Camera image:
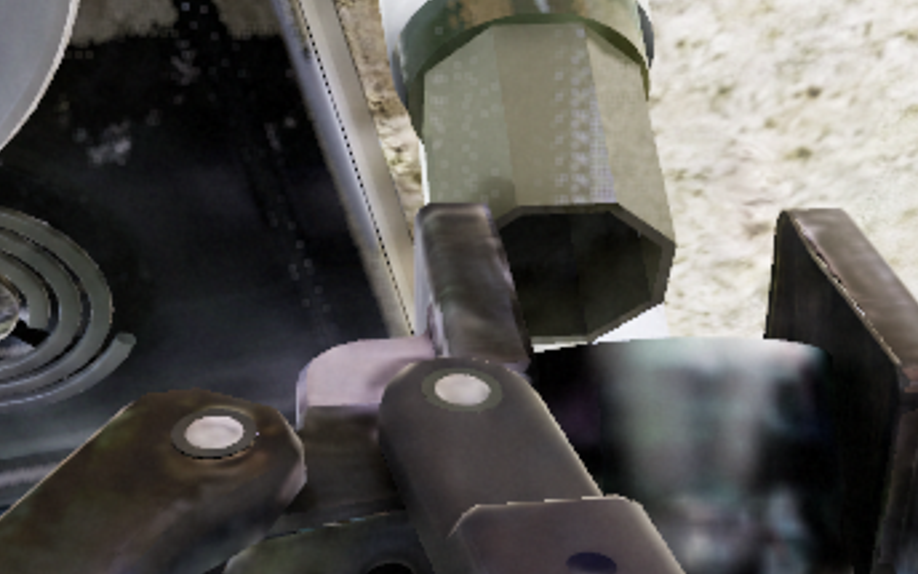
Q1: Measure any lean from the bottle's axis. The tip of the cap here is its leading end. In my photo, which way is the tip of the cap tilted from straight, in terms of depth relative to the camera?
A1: Toward the camera
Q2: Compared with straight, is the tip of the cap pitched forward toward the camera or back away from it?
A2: The tip is pitched forward toward the camera.
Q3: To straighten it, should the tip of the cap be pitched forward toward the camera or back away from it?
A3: The tip should be pitched back away from the camera.
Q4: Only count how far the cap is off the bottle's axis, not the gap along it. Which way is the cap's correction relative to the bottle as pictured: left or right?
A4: Left
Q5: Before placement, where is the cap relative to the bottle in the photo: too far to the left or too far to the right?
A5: It's too far to the right.
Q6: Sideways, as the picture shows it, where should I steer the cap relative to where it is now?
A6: Further left
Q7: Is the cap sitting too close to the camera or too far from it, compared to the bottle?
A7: Too close
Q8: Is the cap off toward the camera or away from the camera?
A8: toward the camera
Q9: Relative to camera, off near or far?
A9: Near
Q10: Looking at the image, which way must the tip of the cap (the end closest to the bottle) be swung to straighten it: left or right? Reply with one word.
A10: left
